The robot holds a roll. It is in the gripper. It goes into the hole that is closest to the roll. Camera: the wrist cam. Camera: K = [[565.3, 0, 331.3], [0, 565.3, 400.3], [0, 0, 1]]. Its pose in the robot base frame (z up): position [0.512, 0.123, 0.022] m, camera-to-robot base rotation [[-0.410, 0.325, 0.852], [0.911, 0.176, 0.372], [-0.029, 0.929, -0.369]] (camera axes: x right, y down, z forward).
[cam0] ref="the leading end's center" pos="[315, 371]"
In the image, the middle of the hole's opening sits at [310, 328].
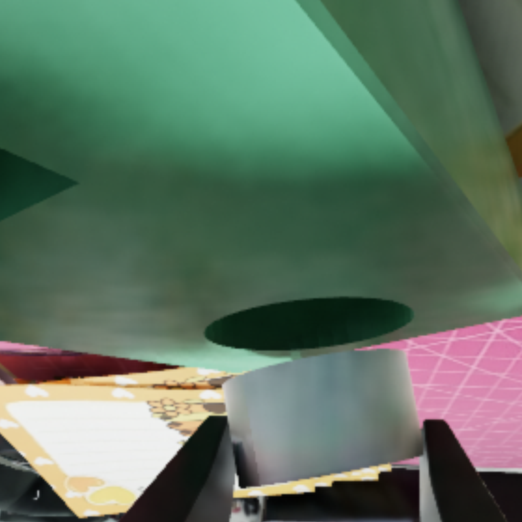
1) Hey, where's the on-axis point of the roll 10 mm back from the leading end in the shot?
[324, 424]

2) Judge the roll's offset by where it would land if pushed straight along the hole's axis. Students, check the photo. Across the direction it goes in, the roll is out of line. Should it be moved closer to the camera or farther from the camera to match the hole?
Closer

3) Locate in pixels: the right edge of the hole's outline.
[413, 318]

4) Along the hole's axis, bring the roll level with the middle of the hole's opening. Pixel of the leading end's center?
[312, 341]

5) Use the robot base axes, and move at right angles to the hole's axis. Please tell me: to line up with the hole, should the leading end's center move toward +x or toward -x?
-x

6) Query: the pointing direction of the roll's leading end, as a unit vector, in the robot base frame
[-0.17, -0.30, -0.94]

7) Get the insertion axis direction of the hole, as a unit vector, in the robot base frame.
[-0.19, -0.23, -0.95]

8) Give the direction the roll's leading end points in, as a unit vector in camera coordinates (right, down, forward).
[-0.18, -0.98, 0.08]

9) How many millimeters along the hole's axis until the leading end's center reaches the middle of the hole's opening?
5.7 mm

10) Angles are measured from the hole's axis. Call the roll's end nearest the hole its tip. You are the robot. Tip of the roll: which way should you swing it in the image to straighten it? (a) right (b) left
a

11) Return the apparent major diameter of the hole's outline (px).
211

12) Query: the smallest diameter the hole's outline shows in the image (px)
50

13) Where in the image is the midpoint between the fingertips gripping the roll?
[338, 425]

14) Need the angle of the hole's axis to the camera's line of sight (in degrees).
77

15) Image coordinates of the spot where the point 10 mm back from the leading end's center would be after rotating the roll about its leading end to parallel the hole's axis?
[320, 424]
